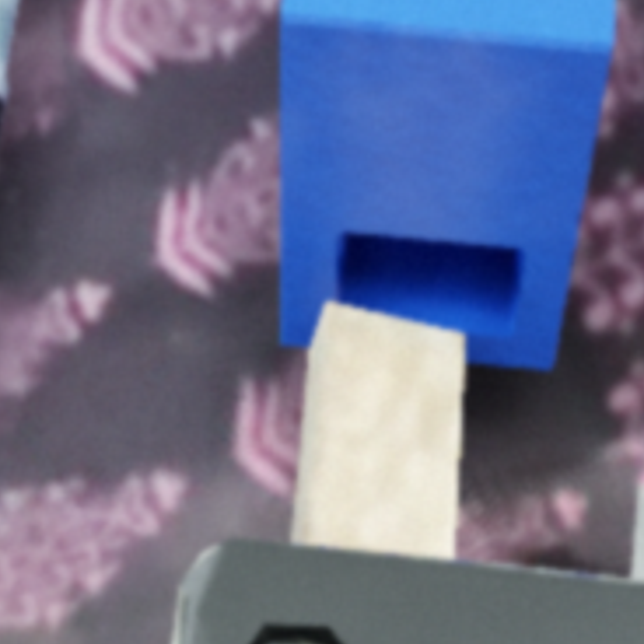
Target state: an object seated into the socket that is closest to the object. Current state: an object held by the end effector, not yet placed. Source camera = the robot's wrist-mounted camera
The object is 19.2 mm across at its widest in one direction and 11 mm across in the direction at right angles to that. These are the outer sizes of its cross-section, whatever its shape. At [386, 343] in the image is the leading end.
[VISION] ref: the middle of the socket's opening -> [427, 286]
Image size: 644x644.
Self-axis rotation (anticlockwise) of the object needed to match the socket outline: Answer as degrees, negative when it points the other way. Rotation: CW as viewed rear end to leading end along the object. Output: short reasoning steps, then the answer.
Across its leading end, its midline runs from [317, 326] to [455, 359]
Matched to the socket, that would run from [315, 337] to [457, 348]
So it's rolled about 12° clockwise
=> 12
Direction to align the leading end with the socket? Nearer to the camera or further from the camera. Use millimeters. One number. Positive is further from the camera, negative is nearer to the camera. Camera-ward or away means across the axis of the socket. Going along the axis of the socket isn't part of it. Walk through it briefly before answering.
Leading end at [386, 343], socket at [427, 286]
Gap along the axis ≈ 2.9 mm
Pushed straight in, it lands at [388, 326]
Its miss has a component of 44.0 px further from the camera
Scale that way ≈ 5.4 px/mm
Offset = 44.0 / 5.4 = 8.1 mm
=> -8.1
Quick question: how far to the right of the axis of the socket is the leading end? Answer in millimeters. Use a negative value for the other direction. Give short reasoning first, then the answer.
Leading end at [386, 343], socket at [427, 286]
Gap along the axis ≈ 2.9 mm
Pushed straight in, it lands at [388, 326]
Its miss has a component of 35.4 px to the left
Scale that way ≈ 7.5 px/mm
Offset = 35.4 / 7.5 = 4.7 mm
=> -4.7
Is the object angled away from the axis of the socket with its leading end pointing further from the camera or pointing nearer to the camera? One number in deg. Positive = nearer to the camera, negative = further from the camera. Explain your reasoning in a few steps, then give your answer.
Leading end at [386, 343]
20 mm back along its center line: [378, 461]
If it were straight, that would be at [375, 462]
The difference has a component of 2.1 px nearer to the camera
At about 4.95 px/mm, that's 2.1 / 4.95 = 0.4 mm
Its rear end leans asin(0.4 / 20) = 1° that way, so its leading end points further from the camera
=> -1
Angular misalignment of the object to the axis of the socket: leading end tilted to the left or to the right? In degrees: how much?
Left, 1 deg
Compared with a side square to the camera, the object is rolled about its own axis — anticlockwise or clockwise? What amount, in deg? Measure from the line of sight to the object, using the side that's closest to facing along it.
Clockwise, 12 deg
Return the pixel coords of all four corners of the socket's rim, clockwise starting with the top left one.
[337, 231], [526, 249], [513, 337], [334, 320]
